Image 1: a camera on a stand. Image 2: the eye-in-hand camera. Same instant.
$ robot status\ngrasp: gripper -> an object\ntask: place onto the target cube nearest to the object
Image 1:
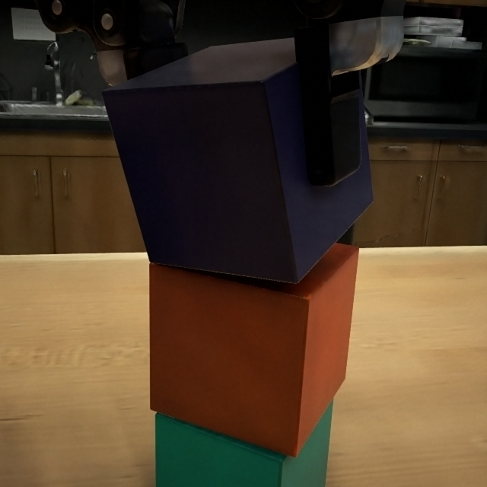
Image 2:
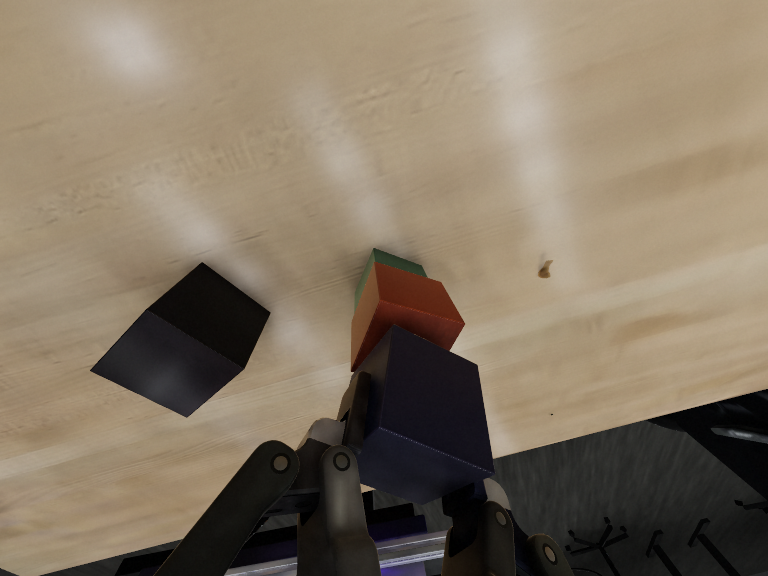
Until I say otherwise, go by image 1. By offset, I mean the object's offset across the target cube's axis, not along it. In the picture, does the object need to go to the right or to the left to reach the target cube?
It needs to go to the left.
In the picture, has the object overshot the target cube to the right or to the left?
It has overshot to the right.
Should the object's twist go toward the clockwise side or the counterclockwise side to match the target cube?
counterclockwise
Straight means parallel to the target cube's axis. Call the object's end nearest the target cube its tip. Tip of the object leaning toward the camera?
No
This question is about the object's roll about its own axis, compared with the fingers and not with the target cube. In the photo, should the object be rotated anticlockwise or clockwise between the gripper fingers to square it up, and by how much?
It should be rotated 2° anticlockwise between the fingers.
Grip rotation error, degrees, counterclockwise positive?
-2°
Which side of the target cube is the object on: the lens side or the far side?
the lens side
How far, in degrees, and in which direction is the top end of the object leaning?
13° to the left
